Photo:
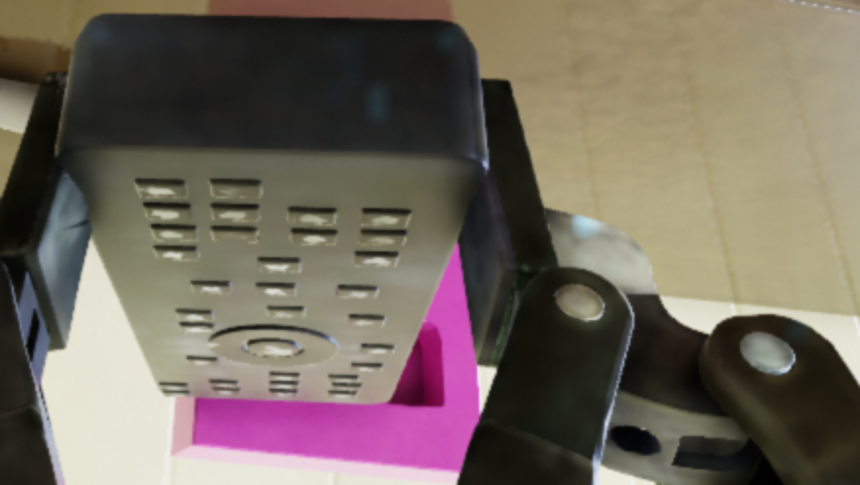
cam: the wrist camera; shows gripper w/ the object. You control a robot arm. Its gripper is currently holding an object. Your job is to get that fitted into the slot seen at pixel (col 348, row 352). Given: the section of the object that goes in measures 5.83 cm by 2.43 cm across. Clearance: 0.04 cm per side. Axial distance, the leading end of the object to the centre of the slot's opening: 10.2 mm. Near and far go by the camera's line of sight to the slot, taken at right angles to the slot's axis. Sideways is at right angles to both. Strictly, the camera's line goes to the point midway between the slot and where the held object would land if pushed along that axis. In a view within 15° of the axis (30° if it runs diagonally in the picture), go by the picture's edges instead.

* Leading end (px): (275, 357)
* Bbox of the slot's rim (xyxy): [245, 293, 445, 410]
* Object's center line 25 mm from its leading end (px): (275, 328)
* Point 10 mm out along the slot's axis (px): (363, 344)
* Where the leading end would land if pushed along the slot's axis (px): (262, 366)
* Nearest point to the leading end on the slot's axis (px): (363, 343)

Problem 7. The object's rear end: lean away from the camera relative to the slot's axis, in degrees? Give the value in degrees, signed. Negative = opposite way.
-16

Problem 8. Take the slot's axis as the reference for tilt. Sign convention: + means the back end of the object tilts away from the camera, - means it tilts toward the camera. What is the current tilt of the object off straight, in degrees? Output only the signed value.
-16

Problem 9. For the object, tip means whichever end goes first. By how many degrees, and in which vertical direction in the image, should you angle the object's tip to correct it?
13° up

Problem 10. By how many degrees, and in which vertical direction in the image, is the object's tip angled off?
13° down

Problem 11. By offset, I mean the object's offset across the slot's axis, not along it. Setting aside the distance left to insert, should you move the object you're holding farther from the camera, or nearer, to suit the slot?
Farther

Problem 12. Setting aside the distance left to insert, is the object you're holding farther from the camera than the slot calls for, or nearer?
Nearer
